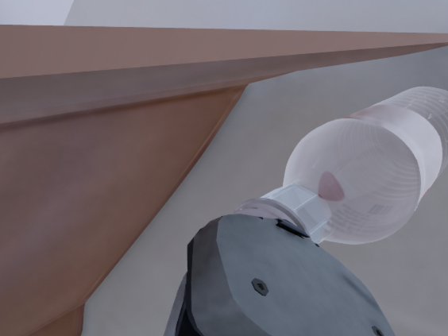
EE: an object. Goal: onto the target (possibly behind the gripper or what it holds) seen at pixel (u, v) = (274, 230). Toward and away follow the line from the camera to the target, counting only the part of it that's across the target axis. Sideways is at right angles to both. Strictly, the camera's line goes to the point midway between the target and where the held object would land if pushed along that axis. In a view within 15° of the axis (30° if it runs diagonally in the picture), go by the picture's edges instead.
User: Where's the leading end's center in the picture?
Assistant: (270, 240)

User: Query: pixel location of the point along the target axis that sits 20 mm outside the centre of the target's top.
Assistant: (240, 253)

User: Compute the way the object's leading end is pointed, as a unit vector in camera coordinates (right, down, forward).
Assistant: [0.45, -0.30, 0.84]

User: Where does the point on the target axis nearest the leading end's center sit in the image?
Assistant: (269, 233)

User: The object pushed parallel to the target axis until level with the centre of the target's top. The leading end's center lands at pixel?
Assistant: (274, 236)

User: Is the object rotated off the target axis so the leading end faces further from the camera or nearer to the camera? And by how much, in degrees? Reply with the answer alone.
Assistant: further, 1.0°

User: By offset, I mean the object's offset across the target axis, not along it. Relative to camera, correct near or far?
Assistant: Near

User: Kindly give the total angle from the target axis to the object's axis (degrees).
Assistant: 7.7°
